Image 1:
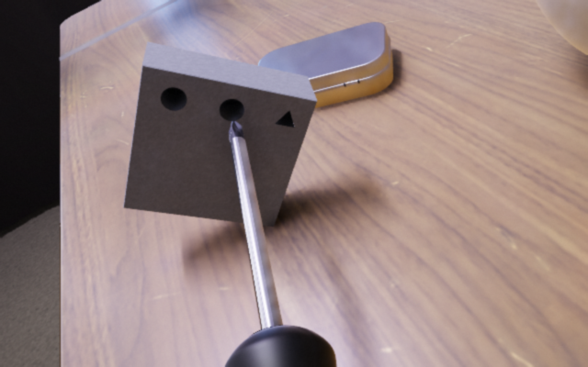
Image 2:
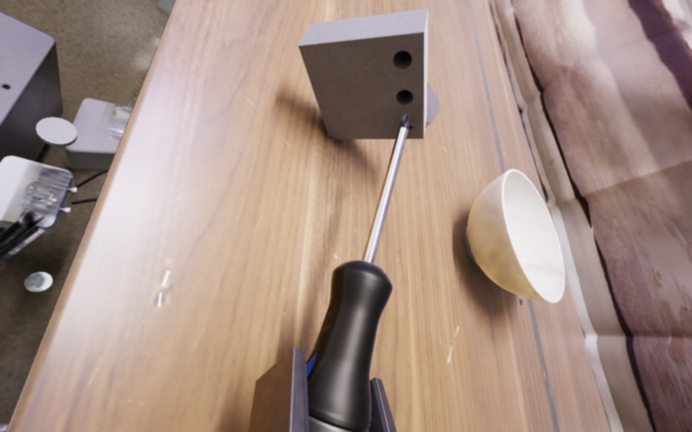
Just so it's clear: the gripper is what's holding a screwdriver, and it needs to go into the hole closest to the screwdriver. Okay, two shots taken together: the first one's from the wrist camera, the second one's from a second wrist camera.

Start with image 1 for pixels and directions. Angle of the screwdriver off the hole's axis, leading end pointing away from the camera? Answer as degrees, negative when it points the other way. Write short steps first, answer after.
Leading end at (233, 122)
50 mm back along its center line: (249, 207)
If it were straight, that would be at (242, 196)
The difference has a component of 11.9 px farther from the camera
At about 2.37 px/mm, that's 11.9 / 2.37 = 5.0 mm
Its back end leans asin(5.0 / 50) = 6° that way, so its leading end points closer to the camera
Answer: -6
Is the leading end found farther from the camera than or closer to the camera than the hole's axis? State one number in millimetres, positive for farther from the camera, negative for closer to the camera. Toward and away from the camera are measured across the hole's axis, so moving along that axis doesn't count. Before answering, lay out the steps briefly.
Image 1: leading end at (233, 122), hole at (231, 110)
Image 2: leading end at (407, 114), hole at (404, 97)
Let g be the gap along the axis, d the offset away from image 1's camera, and s the offset to the right in image 1
s ≈ 0.3 mm
In image 1 it looks 4.9 mm out along the axis: 0.47 g + 0.88 d = 4.9
In image 2 it looks 3.7 mm across the axis (right is positive): -0.87 d + 0.5 s = 3.7
Solving: g = 18.1 mm, d = -4.1 mm
Answer: -4.1
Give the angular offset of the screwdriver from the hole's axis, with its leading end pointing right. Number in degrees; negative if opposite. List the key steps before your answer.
Leading end at (233, 122)
50 mm back along its center line: (249, 207)
If it were straight, that would be at (242, 196)
The difference has a component of 6.1 px right
At about 3.04 px/mm, that's 6.1 / 3.04 = 2.0 mm
Its back end leans asin(2.0 / 50) = 2° that way, so its leading end points left
Answer: -2
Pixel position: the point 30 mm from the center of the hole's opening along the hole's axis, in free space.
(235, 146)
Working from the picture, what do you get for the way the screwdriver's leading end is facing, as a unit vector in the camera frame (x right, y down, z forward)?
[-0.19, -0.66, 0.73]
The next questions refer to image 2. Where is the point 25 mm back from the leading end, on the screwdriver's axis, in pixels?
(399, 144)
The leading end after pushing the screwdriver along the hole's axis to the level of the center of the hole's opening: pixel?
(410, 95)
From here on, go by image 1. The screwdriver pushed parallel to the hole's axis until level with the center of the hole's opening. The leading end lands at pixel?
(231, 101)
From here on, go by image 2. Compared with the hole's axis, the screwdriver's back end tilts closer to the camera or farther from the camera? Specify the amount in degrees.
5° farther
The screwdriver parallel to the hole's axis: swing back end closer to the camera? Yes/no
Yes
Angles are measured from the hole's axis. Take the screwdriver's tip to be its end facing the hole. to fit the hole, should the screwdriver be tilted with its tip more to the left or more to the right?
left
